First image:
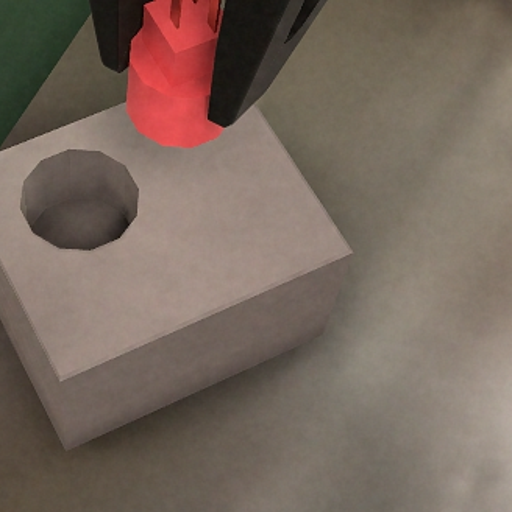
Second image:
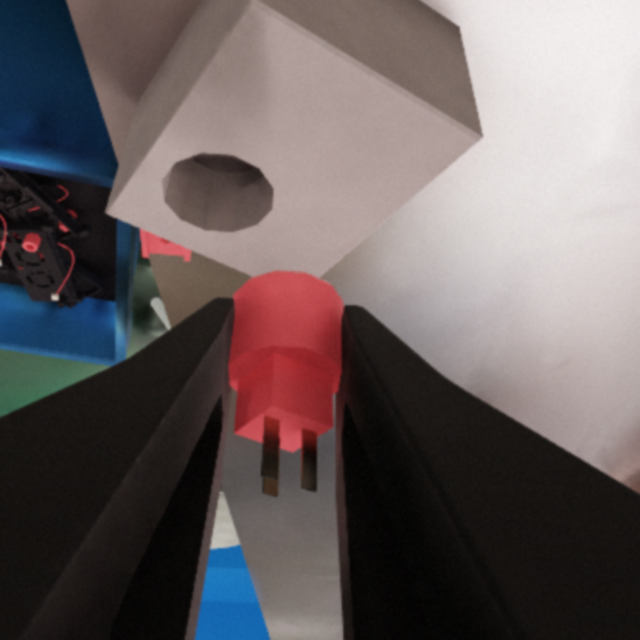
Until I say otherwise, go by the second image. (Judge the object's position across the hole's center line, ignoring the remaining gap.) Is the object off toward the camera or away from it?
toward
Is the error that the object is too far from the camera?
No
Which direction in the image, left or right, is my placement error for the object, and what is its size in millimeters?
Right, 13.9 mm
